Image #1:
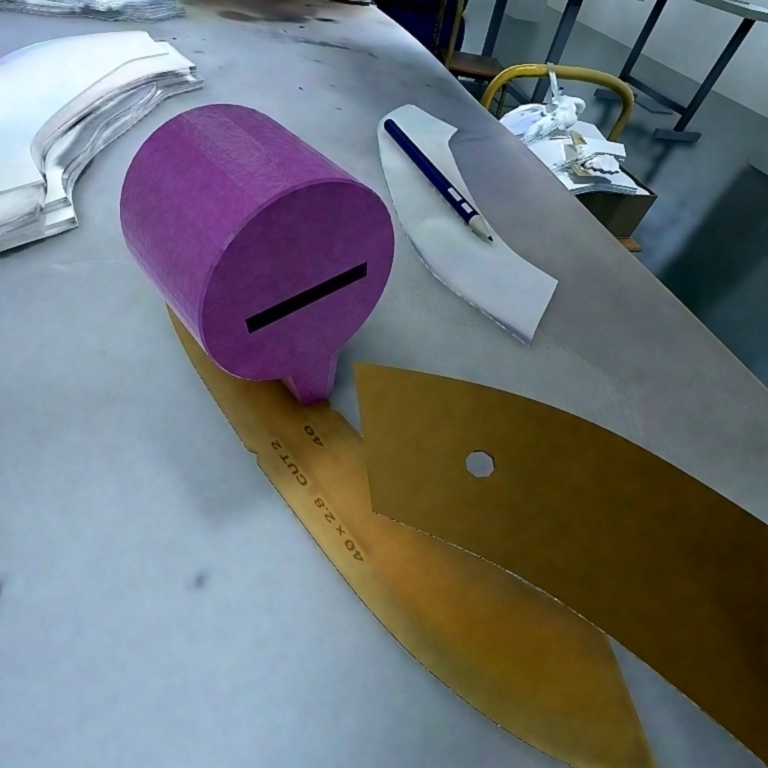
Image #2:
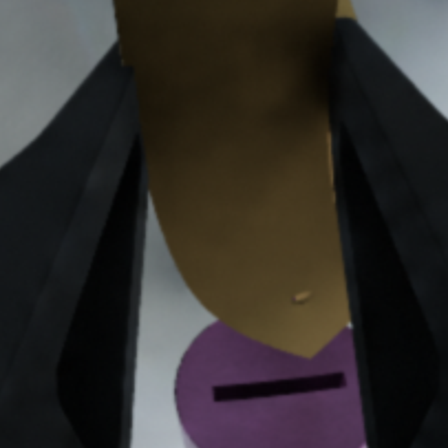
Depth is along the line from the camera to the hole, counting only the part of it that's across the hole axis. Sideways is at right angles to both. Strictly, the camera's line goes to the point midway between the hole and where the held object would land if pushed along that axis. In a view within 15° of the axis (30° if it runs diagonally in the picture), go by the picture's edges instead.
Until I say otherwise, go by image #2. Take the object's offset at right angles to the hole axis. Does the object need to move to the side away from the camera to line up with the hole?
Yes

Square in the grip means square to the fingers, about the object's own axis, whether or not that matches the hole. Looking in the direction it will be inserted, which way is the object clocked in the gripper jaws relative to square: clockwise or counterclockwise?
Counterclockwise

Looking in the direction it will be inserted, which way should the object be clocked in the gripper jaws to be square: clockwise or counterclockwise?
Clockwise

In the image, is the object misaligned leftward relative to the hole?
No

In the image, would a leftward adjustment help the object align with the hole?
Yes

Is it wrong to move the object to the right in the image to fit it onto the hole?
Yes

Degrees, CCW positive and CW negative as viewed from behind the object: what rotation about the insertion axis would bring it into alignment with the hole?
-11°

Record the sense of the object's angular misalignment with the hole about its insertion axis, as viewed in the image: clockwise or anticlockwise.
anticlockwise
